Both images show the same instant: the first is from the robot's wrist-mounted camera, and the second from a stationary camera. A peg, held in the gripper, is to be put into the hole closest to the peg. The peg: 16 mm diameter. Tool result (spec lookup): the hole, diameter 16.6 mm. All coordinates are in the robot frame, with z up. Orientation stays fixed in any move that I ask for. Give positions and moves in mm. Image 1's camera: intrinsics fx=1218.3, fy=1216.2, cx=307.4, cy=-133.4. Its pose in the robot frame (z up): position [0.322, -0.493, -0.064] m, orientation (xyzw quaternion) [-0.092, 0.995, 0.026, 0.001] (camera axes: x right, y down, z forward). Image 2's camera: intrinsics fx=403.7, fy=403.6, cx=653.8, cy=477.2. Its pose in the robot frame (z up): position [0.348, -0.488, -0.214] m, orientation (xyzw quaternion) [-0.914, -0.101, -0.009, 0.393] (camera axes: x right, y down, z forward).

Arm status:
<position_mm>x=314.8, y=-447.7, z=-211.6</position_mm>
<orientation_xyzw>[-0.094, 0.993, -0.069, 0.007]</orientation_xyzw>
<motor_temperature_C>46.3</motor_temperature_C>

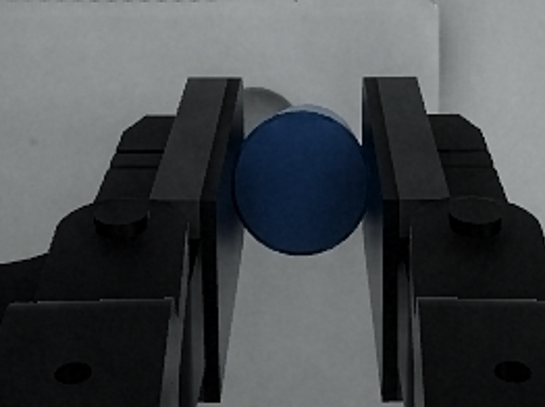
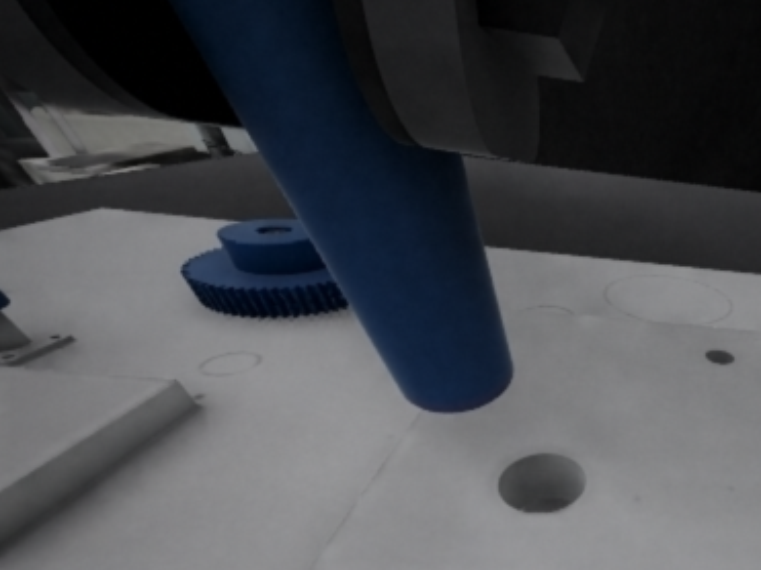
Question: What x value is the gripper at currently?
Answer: 314.8 mm

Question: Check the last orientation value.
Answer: [-0.094, 0.993, -0.069, 0.007]

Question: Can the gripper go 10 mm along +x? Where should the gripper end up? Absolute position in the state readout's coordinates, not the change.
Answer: x=324.8, y=-447.7, z=-211.6

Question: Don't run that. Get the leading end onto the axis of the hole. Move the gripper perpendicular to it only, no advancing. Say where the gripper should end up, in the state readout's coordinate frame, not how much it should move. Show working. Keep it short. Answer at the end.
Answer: Now at x=314.8, y=-447.7, z=-211.6
Move by x=8.6, y=5.2, z=0.0
x: 314.8 + 8.6 = 323.4
y: -447.7 + 5.2 = -442.5
z: -211.6 + 0.0 = -211.6
Final answer: x=323.4, y=-442.5, z=-211.6
